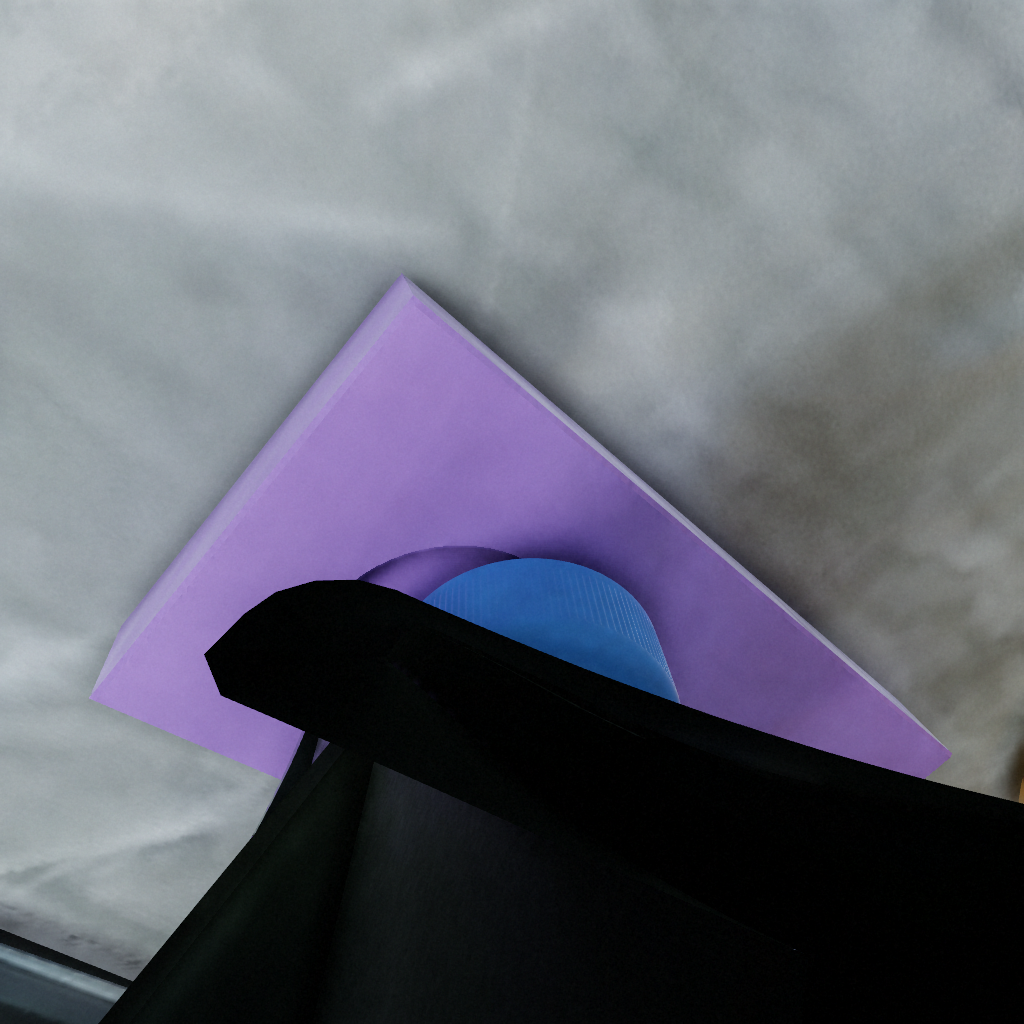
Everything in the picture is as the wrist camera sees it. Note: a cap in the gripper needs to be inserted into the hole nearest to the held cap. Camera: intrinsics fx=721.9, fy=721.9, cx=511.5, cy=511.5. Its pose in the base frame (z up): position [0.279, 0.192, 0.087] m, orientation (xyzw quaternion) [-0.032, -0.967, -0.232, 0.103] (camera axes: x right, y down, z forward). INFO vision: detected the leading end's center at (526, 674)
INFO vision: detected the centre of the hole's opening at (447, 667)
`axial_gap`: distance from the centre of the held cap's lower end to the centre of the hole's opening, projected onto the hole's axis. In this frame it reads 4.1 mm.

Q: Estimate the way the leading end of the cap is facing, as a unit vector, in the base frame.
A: [-0.16, 0.00, -0.99]
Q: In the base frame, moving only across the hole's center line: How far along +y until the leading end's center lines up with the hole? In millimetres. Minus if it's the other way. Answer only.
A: 0.5
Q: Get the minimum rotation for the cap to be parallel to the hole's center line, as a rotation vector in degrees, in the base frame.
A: [0, -9, 0]
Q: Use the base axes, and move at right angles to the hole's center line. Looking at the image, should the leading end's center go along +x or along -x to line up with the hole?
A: +x
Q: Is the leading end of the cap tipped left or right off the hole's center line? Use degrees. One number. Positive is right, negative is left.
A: 9
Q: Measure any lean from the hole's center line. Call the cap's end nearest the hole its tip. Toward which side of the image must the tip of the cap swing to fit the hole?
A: Left
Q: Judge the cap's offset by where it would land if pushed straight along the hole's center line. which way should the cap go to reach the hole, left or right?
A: left
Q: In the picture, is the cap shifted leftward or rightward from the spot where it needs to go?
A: It's shifted rightward.
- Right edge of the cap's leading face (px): (659, 647)
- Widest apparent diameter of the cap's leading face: 268 px
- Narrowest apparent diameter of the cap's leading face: 212 px
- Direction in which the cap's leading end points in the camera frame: [-0.05, -0.45, 0.89]
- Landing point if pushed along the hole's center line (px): (519, 653)
